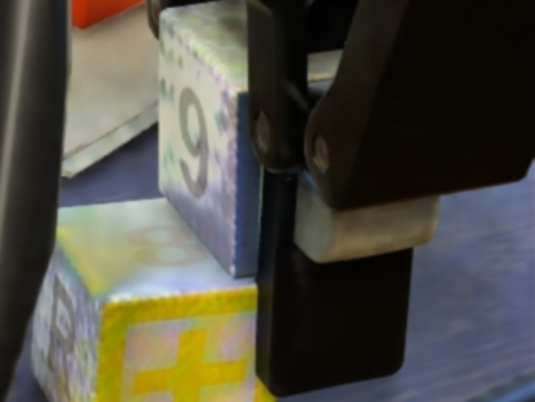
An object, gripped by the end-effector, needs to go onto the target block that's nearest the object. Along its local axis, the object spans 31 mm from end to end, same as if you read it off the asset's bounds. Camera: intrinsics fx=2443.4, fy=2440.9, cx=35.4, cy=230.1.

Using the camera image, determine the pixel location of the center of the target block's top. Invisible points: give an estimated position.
(164, 243)

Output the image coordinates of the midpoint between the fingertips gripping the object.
(282, 320)

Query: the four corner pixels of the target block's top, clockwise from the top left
(38, 207), (221, 189), (295, 281), (101, 302)

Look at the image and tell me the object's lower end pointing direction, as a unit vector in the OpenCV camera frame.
[0.01, 0.87, 0.49]

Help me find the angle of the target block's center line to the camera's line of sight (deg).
62°

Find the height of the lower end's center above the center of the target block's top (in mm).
1.5 mm

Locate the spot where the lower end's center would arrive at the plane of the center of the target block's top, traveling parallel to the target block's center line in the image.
(284, 229)

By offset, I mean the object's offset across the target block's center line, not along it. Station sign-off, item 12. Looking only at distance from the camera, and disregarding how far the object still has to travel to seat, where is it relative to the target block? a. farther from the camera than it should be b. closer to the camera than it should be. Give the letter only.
a

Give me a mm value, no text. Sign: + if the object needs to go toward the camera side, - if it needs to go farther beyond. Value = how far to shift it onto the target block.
8.2

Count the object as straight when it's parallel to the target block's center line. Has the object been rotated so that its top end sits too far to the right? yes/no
no

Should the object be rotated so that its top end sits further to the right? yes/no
yes

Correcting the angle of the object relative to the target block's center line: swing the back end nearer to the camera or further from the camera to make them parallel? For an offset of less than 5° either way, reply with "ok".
ok

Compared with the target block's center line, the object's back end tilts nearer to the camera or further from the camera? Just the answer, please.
nearer
